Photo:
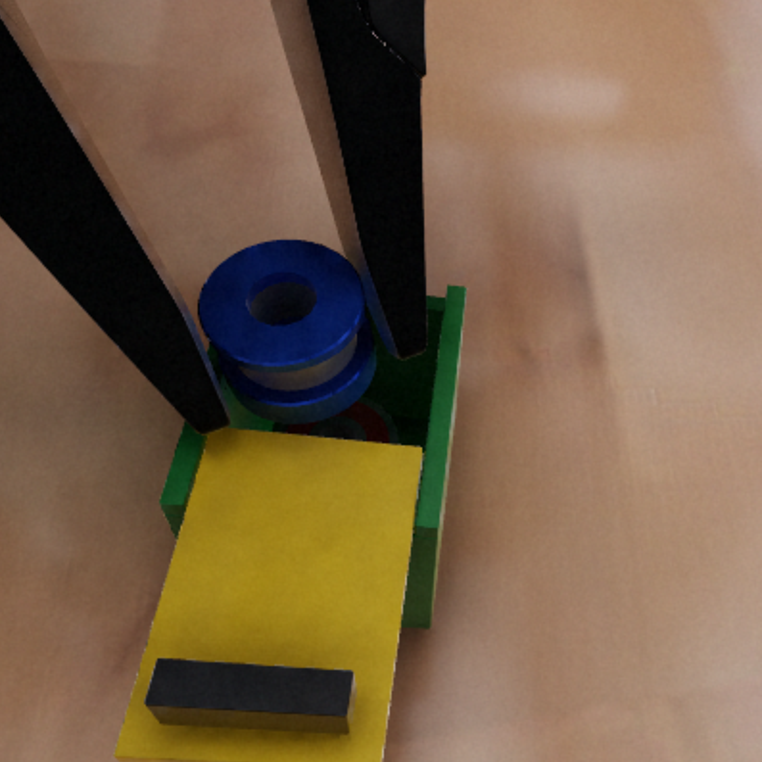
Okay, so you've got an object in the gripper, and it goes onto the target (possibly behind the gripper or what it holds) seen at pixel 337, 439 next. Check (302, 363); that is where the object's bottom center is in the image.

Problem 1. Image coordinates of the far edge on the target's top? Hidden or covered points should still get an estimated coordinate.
(330, 391)
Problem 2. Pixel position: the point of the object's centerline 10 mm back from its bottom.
(288, 318)
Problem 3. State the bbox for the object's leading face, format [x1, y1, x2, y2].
[227, 305, 376, 425]
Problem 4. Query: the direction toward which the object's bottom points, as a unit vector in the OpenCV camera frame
[-0.10, 0.50, 0.86]
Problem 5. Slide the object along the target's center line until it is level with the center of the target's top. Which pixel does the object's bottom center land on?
(315, 445)
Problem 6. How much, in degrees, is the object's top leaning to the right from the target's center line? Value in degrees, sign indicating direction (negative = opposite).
-5
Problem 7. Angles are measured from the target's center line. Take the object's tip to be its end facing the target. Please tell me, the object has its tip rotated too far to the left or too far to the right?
Too far to the right.
